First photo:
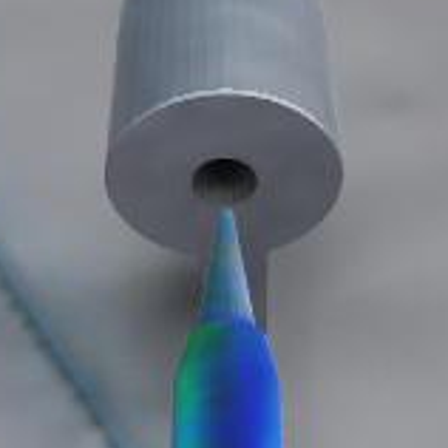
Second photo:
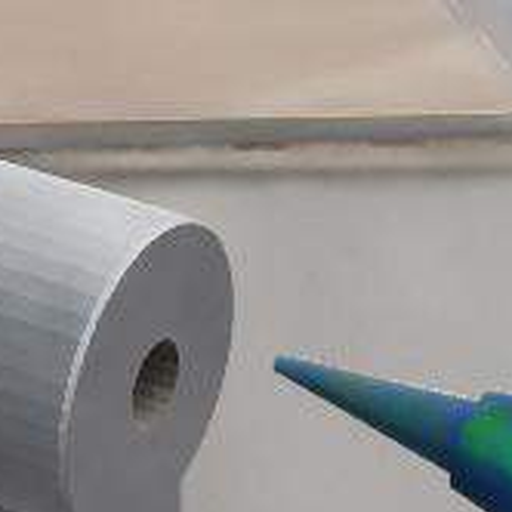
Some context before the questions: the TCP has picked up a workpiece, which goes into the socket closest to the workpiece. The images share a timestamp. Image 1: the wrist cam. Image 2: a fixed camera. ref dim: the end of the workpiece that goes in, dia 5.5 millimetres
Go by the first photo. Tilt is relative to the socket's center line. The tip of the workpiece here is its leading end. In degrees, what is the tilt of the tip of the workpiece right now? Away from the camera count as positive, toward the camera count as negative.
-4°
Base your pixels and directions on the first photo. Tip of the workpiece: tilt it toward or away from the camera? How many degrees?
Away, 4°
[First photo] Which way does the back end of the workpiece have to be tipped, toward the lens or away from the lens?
Toward the lens
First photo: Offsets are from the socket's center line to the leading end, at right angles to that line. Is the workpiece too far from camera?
No
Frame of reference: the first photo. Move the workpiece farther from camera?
Yes
